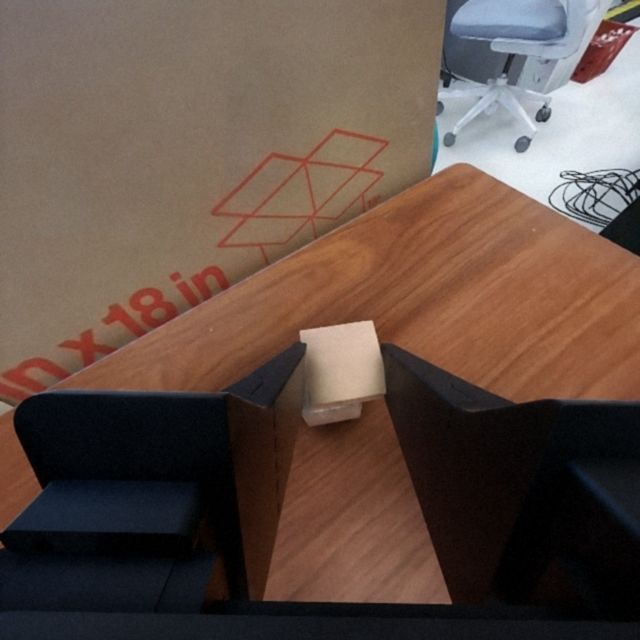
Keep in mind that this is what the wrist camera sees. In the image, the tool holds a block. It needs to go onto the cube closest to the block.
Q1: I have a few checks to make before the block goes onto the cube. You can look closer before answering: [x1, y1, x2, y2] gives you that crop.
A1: [280, 300, 440, 460]
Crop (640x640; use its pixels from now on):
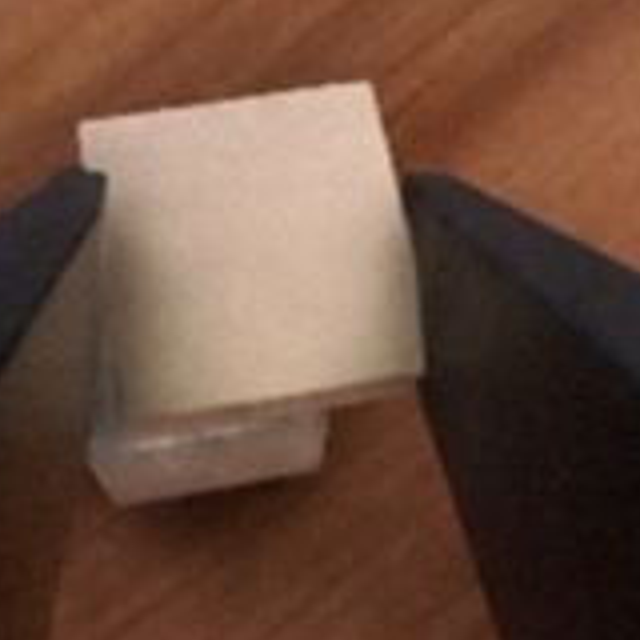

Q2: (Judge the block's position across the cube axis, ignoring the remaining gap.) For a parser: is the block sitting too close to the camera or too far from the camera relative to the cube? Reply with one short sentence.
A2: It is too close to the camera.

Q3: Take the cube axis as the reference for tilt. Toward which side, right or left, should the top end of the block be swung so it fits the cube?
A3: left

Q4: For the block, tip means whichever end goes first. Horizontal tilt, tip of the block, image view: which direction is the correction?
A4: Right

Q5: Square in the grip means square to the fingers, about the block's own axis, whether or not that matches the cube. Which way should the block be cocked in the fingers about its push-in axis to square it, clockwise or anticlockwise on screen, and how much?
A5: clockwise, 10°

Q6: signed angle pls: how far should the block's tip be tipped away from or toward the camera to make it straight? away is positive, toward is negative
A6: -7°

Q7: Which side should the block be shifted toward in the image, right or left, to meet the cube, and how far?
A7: Left, 6 mm

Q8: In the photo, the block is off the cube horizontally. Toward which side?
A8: The right side
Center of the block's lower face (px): [240, 279]
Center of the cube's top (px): [188, 318]
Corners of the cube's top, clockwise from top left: [58, 226], [281, 189], [333, 421], [83, 462]
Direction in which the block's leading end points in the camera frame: [-0.01, 0.39, 0.92]
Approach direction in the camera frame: [0.07, 0.50, 0.86]
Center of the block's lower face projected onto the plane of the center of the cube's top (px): [241, 336]
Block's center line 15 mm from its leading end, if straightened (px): [239, 223]
